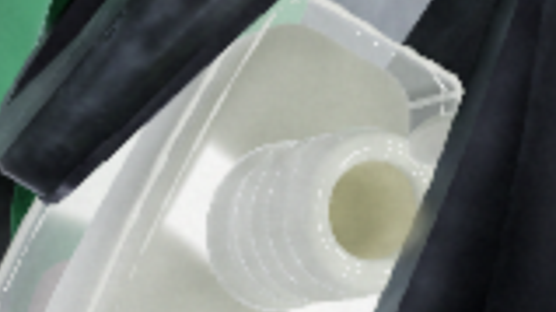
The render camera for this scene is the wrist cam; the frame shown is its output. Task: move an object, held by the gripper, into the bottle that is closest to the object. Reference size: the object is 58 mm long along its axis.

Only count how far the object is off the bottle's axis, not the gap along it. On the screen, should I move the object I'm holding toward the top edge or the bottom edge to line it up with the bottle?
bottom
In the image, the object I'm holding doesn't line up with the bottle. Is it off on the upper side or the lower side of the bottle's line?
upper
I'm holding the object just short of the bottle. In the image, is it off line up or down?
up
